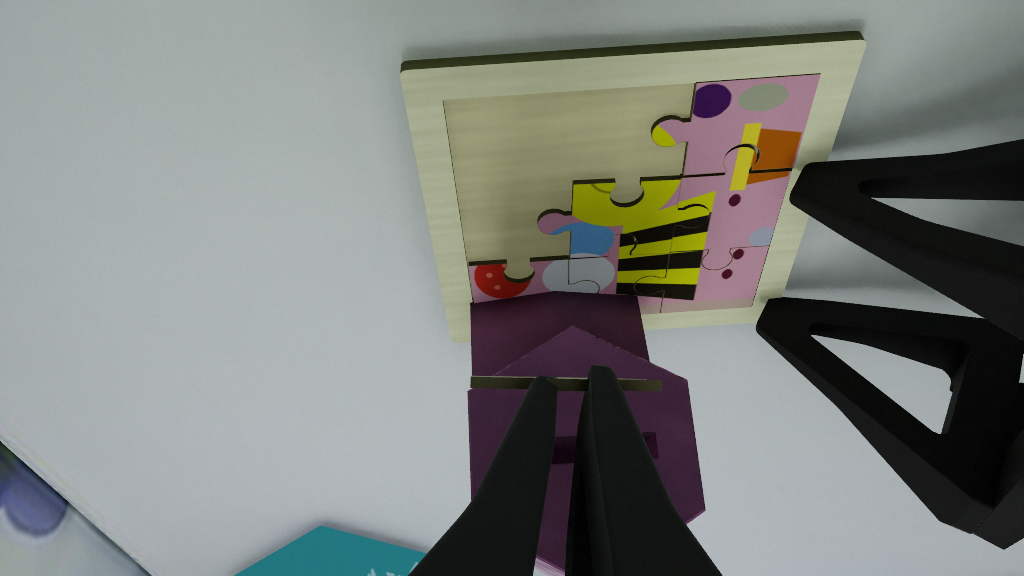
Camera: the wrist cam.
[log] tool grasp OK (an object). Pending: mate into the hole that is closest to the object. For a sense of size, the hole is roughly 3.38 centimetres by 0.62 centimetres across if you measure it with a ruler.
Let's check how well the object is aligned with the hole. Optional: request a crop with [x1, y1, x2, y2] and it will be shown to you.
[350, 180, 700, 530]
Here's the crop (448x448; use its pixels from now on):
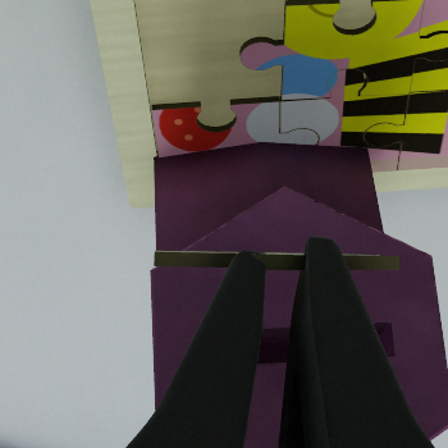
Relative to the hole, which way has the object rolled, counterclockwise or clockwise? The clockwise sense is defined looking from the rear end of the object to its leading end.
clockwise
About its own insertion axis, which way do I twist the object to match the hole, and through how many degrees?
Counterclockwise, through 4 degrees.
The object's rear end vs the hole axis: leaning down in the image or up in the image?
down
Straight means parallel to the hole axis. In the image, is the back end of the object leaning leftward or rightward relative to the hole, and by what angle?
Rightward, 2°
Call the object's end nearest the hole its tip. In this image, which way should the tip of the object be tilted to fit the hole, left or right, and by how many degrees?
Right, 2 degrees
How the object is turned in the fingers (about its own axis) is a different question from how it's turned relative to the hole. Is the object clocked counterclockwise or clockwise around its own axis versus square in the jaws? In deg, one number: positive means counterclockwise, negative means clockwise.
7
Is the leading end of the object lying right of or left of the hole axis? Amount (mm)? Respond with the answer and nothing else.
left, 10.1 mm
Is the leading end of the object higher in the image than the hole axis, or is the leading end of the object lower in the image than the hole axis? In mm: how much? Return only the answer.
higher, 8.4 mm
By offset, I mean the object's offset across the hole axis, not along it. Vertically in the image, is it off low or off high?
High
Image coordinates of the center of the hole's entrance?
(299, 344)
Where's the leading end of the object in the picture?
(249, 257)
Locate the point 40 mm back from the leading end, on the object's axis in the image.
(274, 261)
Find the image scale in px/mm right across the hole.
5.6
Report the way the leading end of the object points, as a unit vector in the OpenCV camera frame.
[-0.04, 0.10, 0.99]
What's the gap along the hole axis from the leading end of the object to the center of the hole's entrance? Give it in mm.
Hard to tell from nearly end-on: roughly 24 to 43 mm. A side view would help.
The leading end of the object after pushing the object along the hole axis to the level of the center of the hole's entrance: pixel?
(242, 297)
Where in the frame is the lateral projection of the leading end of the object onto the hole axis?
(315, 310)
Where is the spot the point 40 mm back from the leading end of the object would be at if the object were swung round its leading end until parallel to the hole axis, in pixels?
(264, 169)
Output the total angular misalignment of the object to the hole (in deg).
16°
